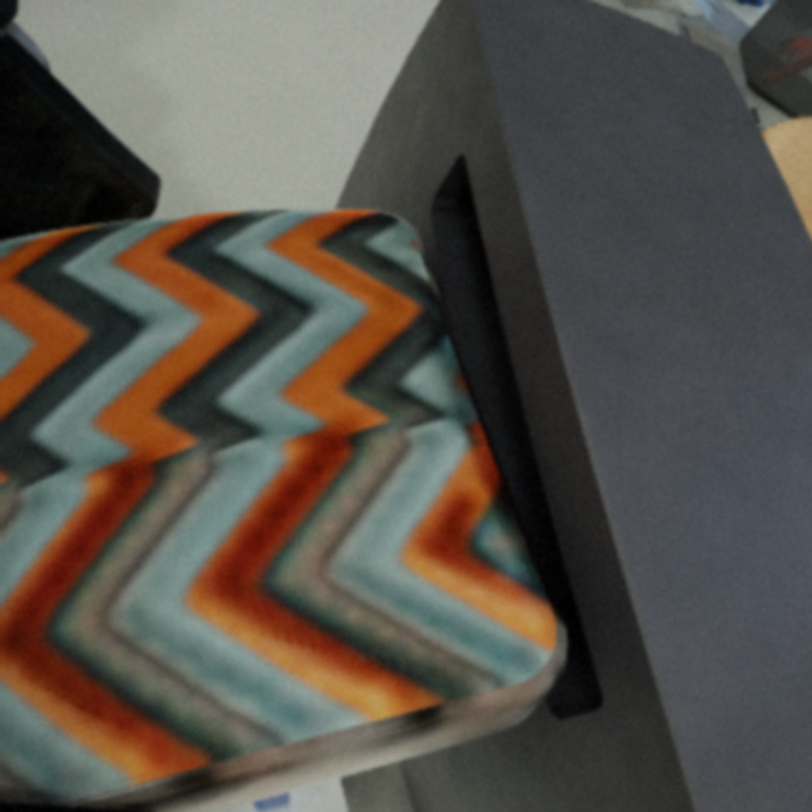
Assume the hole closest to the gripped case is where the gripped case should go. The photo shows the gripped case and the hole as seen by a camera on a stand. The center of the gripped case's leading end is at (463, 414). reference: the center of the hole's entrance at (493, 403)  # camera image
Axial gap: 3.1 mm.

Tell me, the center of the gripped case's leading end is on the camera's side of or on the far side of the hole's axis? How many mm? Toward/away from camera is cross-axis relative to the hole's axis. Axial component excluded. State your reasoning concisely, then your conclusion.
Leading end at (463, 414), hole at (493, 403)
Gap along the axis ≈ 3.1 mm
Pushed straight in, it lands at (484, 413)
Its miss has a component of 9.0 px away from the camera
Scale that way ≈ 3.53 px/mm
Offset = 9.0 / 3.53 = 2.5 mm
Answer: Far side, 2.5 mm

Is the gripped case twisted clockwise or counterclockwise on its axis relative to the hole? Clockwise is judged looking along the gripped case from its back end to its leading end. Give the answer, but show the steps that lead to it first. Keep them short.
Across its leading end, its midline runs from (407, 246) to (564, 676)
Matched to the hole, that would run from (424, 203) to (534, 698)
So it's rolled about 14° counterclockwise
Answer: Counterclockwise

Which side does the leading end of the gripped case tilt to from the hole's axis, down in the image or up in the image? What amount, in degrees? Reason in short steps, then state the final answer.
Leading end at (463, 414)
50 mm back along its center line: (66, 465)
If it were straight, that would be at (62, 456)
The difference has a component of 10.0 px down in the image
At about 9.24 px/mm, that's 10.0 / 9.24 = 1.1 mm
Its back end leans asin(1.1 / 50) = 1° that way, so its leading end points up in the image
Answer: Up, 1 degree

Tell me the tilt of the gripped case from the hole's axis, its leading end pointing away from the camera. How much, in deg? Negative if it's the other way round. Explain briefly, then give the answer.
If it were straight, the gripped case would be seen about 65° from end-on
It's seen about 68° from end-on
Its back end leans 68 - 65 = 3° away from the camera, so its leading end points towards the camera
Answer: -3
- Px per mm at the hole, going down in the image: 7.7
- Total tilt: 4 degrees
